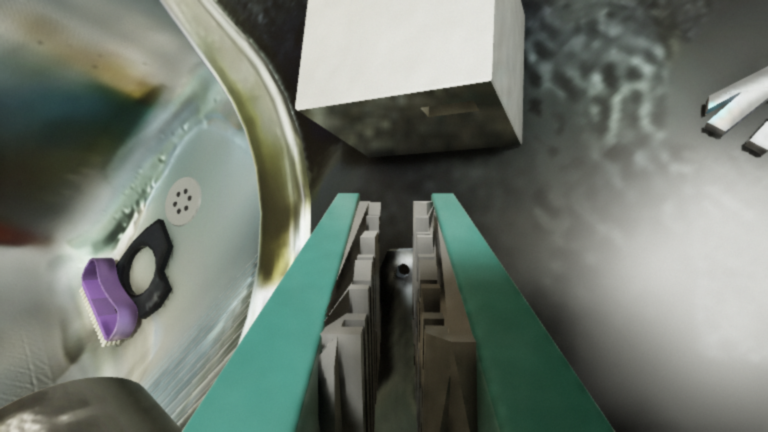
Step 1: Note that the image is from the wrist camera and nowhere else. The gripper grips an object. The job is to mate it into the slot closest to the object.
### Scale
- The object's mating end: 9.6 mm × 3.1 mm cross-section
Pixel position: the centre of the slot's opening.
(449, 109)
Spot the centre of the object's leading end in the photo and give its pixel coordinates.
(405, 248)
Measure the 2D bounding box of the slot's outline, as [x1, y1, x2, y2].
[420, 100, 479, 117]
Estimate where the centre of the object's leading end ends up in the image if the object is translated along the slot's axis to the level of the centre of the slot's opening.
(415, 102)
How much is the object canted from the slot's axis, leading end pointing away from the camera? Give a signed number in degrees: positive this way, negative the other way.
-14
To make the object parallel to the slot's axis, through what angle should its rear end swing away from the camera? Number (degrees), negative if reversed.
-14
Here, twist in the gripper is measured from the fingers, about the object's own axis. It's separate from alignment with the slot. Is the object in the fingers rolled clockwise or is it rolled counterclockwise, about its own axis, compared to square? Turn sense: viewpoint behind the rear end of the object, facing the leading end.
Counterclockwise
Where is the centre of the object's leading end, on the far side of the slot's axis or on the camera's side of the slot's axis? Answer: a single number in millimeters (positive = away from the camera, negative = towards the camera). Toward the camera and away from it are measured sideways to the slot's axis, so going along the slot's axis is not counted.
-2.5
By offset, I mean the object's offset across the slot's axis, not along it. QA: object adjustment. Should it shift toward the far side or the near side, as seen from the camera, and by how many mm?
Far side, 2.5 mm
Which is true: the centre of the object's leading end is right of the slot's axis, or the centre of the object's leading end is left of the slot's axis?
Left
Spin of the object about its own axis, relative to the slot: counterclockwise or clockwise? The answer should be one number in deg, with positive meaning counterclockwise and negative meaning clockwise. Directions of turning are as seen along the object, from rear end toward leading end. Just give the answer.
-14
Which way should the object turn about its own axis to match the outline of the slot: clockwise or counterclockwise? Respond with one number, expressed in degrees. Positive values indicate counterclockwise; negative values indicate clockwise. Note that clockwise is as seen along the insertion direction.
14
